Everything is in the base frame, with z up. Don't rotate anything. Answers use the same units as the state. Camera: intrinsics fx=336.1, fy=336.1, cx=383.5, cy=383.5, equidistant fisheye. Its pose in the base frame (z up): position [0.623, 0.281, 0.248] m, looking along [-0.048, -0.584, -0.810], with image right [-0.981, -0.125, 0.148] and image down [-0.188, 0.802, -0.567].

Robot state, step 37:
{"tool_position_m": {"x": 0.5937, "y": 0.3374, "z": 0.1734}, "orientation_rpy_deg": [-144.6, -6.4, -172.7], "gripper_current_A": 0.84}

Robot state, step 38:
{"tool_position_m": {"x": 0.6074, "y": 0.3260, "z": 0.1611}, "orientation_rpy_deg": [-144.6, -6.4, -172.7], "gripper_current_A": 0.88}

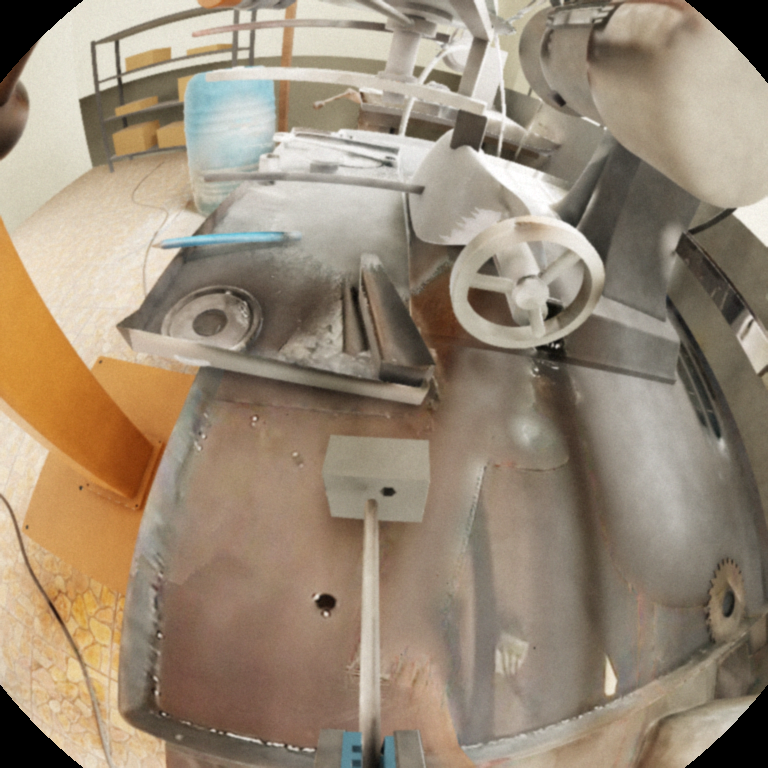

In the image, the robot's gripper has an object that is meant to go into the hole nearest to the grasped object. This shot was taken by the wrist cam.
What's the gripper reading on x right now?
0.6074 m

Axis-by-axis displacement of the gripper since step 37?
{"x": 0.0137, "y": -0.0114, "z": -0.0123}
